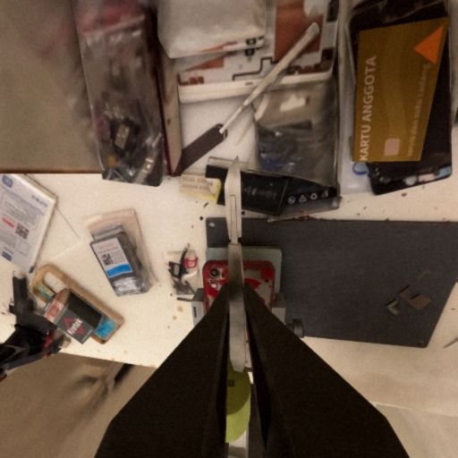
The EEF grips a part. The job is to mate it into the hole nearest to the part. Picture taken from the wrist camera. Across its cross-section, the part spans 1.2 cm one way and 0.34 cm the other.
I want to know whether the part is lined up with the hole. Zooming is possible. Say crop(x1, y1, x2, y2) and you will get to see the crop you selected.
crop(200, 330, 300, 430)
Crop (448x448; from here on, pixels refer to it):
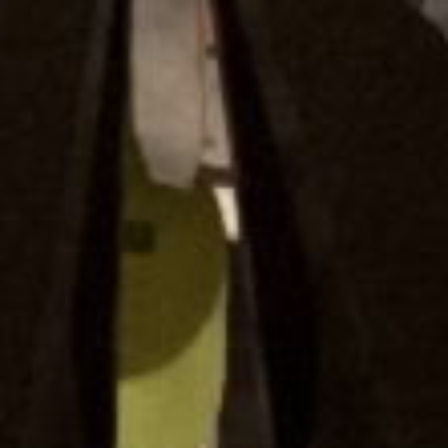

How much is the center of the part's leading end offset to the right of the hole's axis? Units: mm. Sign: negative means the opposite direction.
9.5

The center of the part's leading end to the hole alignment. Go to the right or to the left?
left

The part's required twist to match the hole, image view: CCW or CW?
CCW

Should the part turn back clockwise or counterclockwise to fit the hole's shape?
counterclockwise

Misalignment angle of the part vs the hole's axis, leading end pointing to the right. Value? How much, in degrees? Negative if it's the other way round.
1

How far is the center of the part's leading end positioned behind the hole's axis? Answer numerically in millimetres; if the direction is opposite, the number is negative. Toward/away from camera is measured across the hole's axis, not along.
3.2

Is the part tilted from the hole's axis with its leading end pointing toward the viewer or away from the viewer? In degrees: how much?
1 degree toward

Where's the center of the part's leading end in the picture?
(172, 178)

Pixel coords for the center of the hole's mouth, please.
(115, 234)

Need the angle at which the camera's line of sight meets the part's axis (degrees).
34

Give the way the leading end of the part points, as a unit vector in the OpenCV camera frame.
[0.04, 0.96, 0.29]

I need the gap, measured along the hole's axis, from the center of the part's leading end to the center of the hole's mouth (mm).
8.0

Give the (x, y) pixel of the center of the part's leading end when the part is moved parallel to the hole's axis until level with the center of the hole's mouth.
(172, 211)

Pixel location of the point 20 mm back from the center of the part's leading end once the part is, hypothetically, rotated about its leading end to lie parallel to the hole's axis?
(171, 89)
